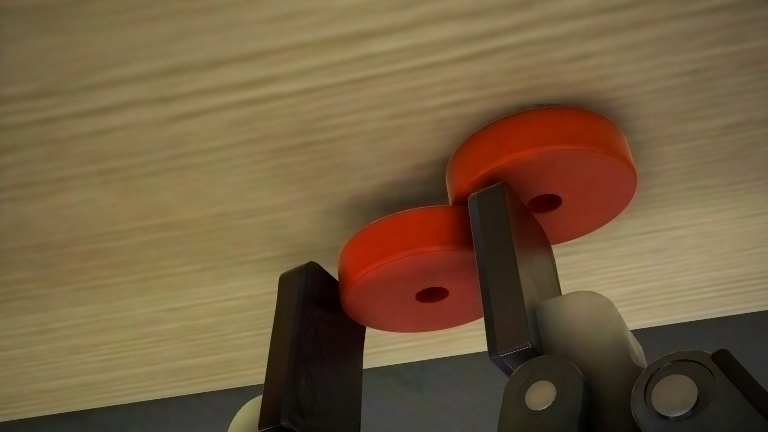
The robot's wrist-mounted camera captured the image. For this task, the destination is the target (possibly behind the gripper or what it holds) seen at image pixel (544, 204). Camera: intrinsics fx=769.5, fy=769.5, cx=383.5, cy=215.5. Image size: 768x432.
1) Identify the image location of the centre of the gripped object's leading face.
(425, 253)

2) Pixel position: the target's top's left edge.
(451, 221)

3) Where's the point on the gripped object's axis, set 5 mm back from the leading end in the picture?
(428, 274)

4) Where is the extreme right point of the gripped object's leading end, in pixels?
(513, 235)

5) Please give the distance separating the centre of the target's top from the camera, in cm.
15.3 cm

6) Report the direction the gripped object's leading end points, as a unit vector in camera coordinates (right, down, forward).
[-0.11, -0.83, 0.54]

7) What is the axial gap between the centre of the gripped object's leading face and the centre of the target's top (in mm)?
1.4

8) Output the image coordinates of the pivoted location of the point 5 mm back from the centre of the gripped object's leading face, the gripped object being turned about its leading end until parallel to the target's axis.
(428, 274)

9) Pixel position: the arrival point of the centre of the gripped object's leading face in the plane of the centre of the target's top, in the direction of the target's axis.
(424, 247)

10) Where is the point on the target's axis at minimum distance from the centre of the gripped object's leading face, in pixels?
(546, 210)

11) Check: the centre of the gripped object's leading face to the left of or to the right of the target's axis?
Left

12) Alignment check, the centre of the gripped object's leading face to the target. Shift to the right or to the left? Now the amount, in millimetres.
25.2 mm right

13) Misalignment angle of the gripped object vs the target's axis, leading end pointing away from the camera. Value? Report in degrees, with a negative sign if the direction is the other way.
1

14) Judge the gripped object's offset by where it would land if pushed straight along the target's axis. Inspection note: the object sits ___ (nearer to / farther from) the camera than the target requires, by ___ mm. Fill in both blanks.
Farther from, 8.5 mm

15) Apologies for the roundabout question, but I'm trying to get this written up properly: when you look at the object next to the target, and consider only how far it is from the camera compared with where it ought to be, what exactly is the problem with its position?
It's too far from the camera

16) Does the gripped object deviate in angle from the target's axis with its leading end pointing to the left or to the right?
Left
